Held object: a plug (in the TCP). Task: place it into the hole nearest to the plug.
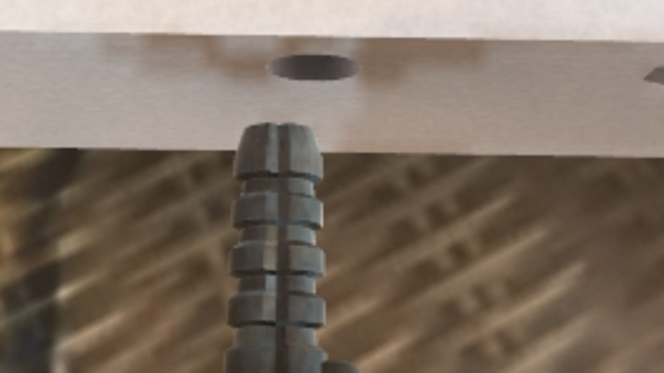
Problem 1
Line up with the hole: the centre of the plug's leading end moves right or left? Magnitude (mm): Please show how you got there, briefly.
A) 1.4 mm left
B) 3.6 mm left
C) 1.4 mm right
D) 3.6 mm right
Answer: Leading end at x=278, y=128, hole at x=314, y=68
Gap along the axis ≈ 7.2 mm
Pushed straight in, it lands at x=280, y=60
Its miss has a component of 33.9 px left
Scale that way ≈ 9.51 px/mm
Offset = 33.9 / 9.51 = 3.6 mm
Final answer: D

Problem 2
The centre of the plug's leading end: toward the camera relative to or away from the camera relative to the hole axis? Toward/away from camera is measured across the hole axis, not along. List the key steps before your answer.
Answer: Leading end at x=278, y=128, hole at x=314, y=68
Gap along the axis ≈ 7.2 mm
Pushed straight in, it lands at x=280, y=60
Its miss has a component of 7.8 px toward the camera
Scale that way ≈ 2.7 px/mm
Offset = 7.8 / 2.7 = 2.9 mm
Final answer: toward
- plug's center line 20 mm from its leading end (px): x=275, y=336
